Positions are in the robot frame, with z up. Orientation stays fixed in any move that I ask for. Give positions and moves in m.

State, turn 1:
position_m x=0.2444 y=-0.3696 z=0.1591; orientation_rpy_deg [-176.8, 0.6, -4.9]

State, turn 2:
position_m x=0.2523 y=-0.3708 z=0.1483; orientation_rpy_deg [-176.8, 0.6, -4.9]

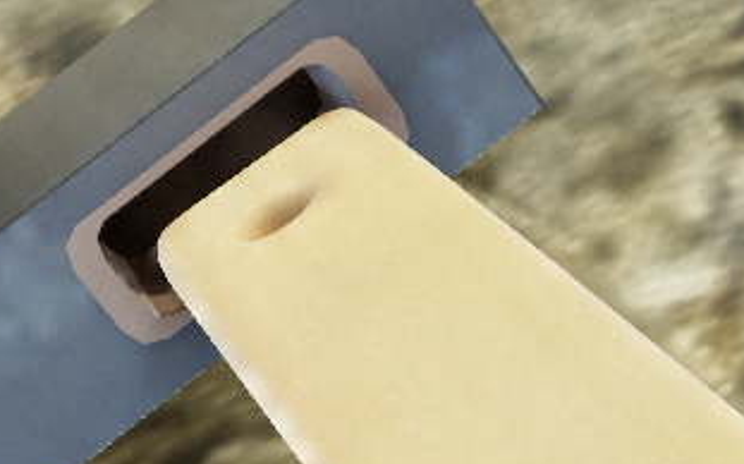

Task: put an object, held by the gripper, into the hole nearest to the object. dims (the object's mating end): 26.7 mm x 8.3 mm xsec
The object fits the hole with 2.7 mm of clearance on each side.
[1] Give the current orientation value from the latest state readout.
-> [-176.8, 0.6, -4.9]
